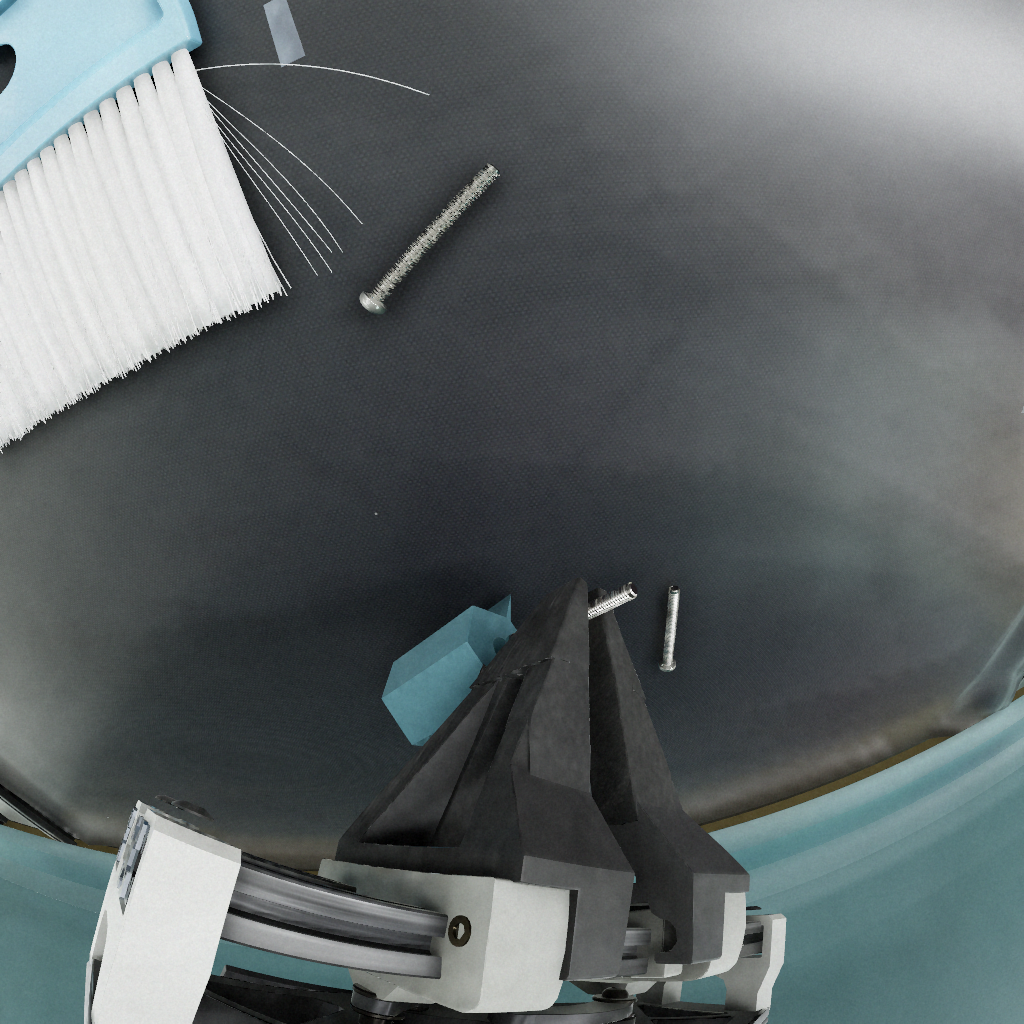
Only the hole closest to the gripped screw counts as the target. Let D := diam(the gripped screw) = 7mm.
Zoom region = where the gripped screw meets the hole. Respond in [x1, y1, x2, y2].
[440, 590, 540, 690]
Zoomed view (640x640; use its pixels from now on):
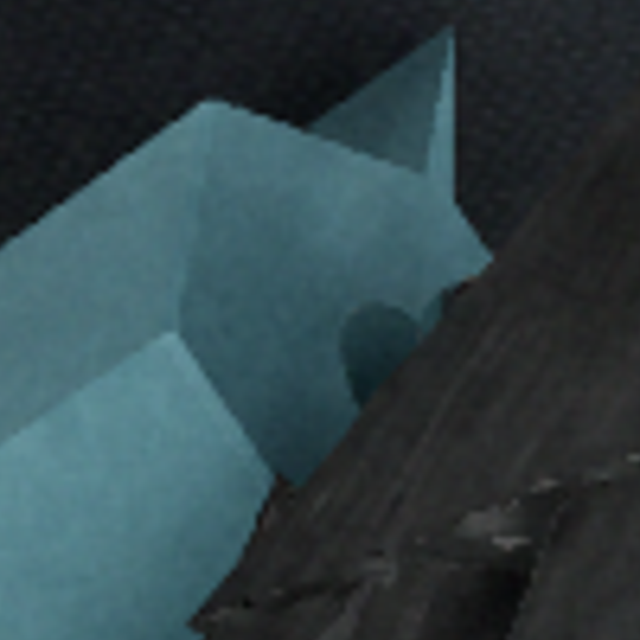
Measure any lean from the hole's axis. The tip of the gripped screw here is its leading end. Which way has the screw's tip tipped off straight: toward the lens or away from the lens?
Away from the lens, by 16°.
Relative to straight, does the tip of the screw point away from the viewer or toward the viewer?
away
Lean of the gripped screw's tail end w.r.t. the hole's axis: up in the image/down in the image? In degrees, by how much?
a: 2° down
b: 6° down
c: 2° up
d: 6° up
b
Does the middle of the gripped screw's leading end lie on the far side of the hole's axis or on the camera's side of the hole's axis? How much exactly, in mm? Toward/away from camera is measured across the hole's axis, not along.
0 mm
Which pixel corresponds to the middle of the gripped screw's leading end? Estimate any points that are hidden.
(460, 368)
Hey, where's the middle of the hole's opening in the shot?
(419, 401)
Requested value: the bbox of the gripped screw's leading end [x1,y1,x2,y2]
[400, 293, 519, 443]
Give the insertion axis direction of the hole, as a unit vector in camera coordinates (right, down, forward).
[-0.74, 0.59, 0.33]
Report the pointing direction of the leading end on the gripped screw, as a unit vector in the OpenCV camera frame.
[-0.66, 0.47, 0.59]
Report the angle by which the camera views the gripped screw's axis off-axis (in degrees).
47°
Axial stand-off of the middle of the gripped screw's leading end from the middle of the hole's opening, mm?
3 mm
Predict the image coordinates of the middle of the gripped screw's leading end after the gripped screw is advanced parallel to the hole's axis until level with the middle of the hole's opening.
(415, 397)
